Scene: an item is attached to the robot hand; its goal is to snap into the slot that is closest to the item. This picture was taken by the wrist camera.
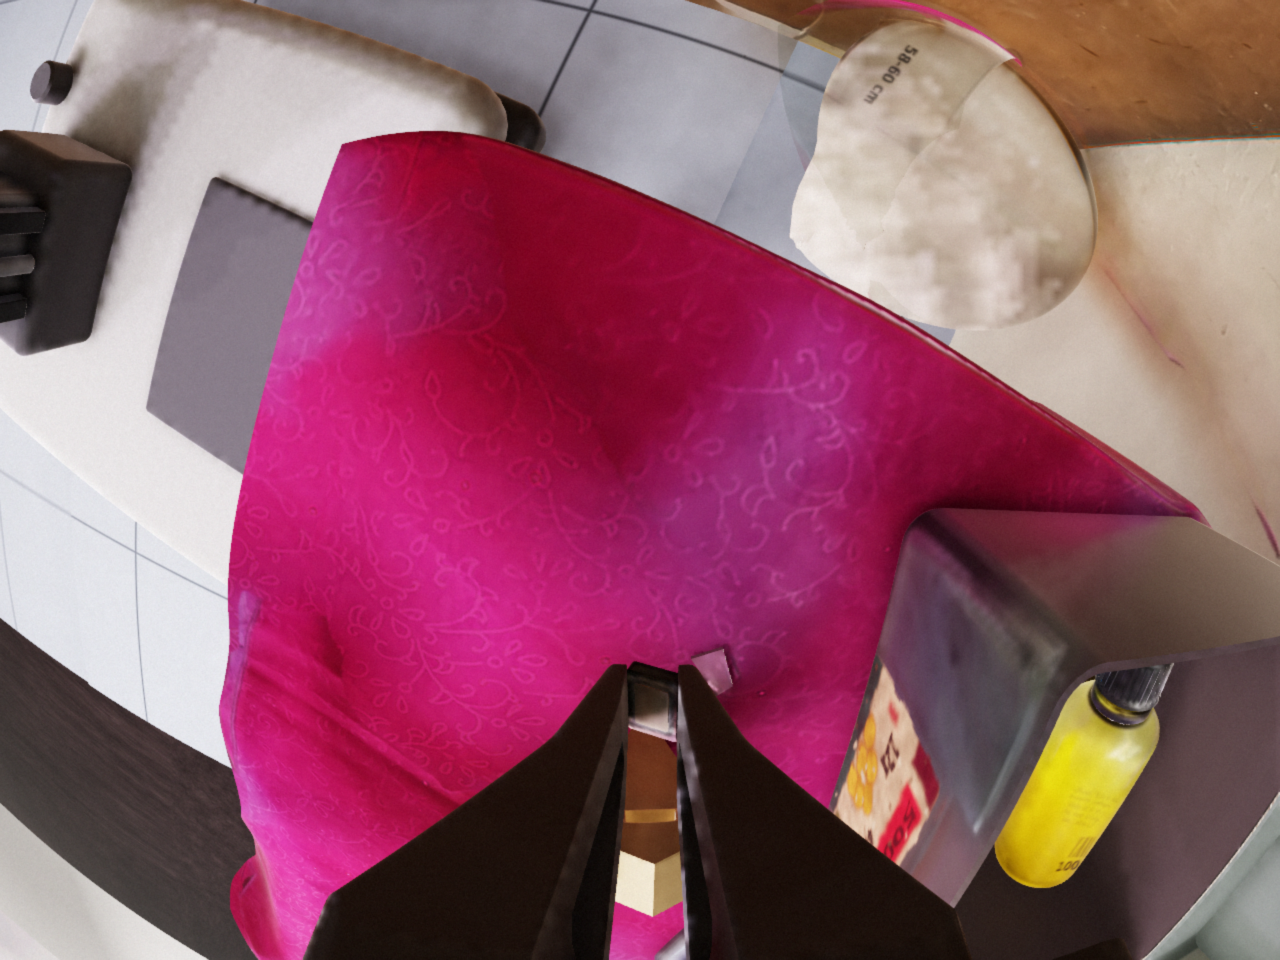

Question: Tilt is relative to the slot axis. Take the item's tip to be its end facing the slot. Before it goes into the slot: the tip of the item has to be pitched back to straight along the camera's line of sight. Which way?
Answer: Toward the lens

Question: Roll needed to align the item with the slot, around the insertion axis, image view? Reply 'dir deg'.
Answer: ccw 28

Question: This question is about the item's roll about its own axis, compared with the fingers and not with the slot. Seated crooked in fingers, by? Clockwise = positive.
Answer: +23°

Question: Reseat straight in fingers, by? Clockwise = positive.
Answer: -23°

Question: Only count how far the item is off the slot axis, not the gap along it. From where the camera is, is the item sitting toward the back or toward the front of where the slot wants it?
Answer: front

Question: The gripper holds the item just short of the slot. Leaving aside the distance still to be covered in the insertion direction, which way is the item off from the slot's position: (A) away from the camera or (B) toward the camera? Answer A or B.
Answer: B
